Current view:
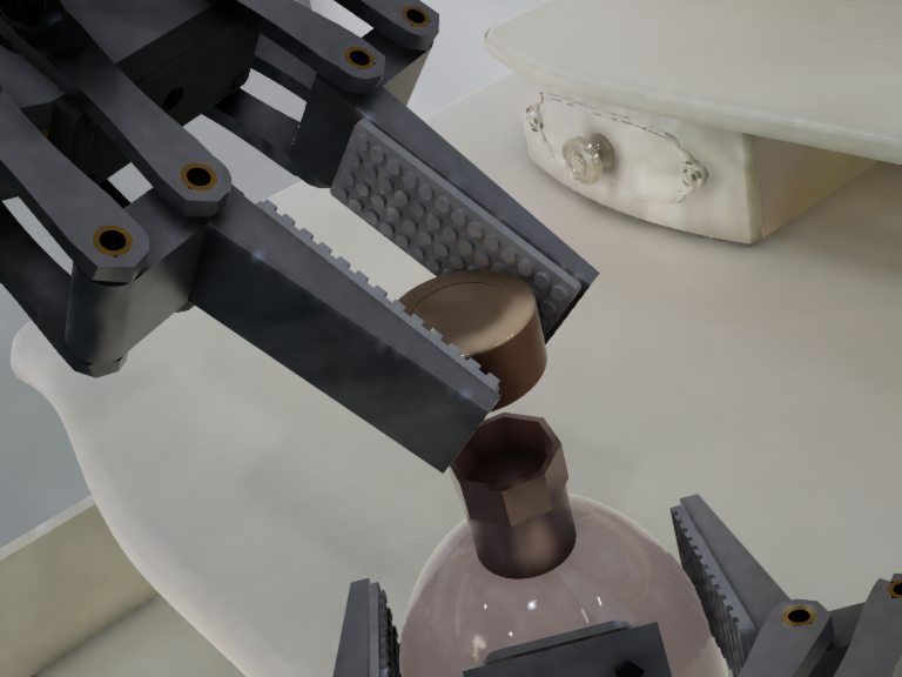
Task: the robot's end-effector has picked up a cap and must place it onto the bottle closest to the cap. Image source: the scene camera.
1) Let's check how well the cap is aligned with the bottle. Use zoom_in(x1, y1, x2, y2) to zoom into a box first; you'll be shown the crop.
zoom_in(350, 220, 670, 540)
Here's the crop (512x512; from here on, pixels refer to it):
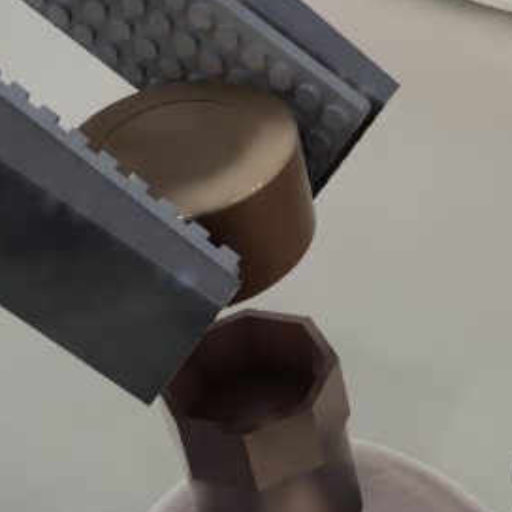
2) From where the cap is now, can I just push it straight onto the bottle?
No. Move the cap 1.6 mm right and 1.7 mm closer to the camera. Then slide it straight on.
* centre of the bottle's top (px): (244, 369)
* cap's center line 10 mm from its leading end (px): (181, 175)
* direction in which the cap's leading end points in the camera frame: [0.21, 0.80, 0.56]
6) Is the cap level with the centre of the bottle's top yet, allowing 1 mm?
no
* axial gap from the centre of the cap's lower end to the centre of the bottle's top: 20.1 mm
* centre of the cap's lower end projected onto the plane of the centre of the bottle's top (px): (230, 363)
